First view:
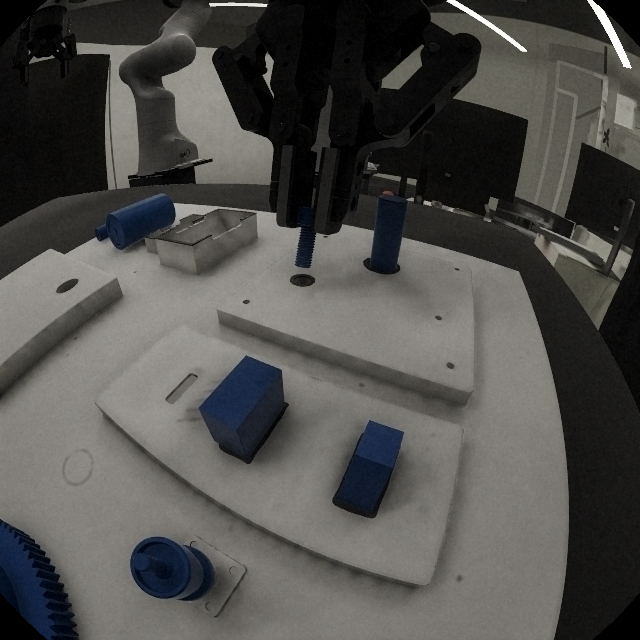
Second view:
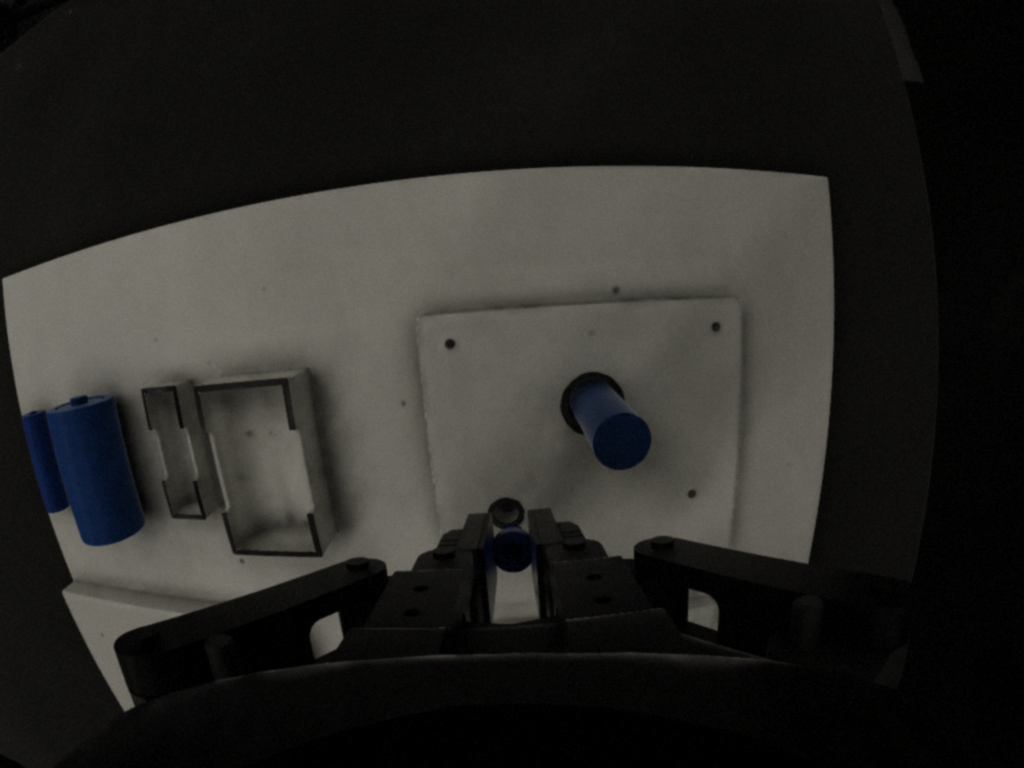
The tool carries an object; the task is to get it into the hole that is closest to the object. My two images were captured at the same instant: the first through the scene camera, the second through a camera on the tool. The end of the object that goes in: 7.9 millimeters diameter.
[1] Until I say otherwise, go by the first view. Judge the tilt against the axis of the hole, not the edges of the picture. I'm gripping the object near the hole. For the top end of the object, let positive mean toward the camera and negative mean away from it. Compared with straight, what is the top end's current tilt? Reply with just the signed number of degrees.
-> -16.5

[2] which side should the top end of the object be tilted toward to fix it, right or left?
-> left

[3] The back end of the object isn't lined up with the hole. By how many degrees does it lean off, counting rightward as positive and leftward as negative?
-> +8.5°

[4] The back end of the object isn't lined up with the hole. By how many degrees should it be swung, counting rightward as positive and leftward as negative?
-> -8.5°

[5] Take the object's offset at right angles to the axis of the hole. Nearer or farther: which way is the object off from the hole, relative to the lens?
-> Nearer

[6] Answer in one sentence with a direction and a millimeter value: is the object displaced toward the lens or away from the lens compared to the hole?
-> It is displaced 4 mm toward the lens.
